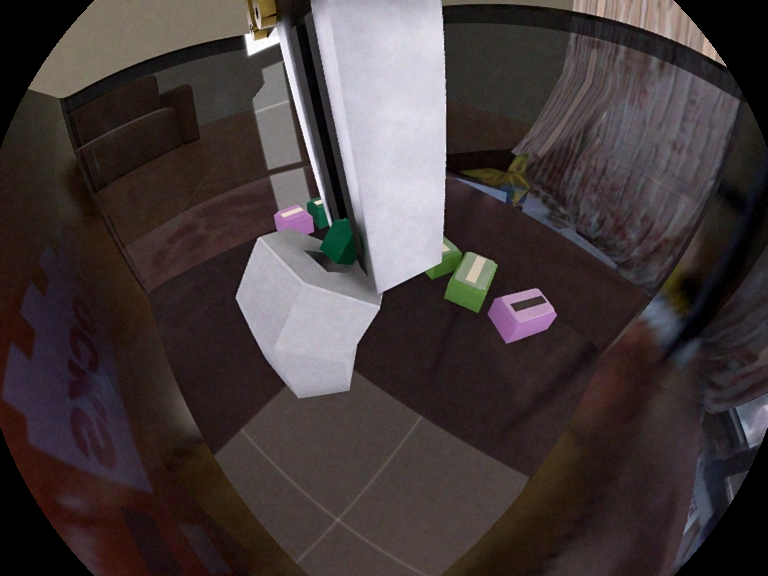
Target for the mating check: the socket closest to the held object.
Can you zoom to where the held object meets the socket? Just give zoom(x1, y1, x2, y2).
zoom(300, 190, 410, 300)
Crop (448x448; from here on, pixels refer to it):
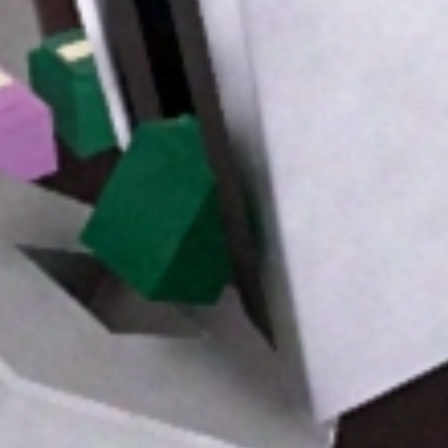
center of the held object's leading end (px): (147, 273)
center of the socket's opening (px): (113, 291)
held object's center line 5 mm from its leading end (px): (179, 213)
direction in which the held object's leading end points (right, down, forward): [-0.50, 0.81, 0.30]
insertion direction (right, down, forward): [-0.50, 0.81, 0.29]
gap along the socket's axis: 1 mm
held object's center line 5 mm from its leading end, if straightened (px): (180, 212)
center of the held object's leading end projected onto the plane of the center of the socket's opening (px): (139, 287)
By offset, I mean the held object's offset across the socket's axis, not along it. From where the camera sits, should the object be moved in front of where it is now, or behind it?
in front
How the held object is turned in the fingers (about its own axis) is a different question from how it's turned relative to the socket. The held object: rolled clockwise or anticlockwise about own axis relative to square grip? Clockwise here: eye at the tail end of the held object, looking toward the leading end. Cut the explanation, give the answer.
anticlockwise
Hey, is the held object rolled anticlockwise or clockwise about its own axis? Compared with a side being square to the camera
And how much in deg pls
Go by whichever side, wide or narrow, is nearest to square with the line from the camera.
clockwise, 35°
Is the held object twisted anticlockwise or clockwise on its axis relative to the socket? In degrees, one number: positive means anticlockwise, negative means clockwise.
0
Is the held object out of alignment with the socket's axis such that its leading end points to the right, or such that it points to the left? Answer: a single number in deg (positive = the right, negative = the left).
0
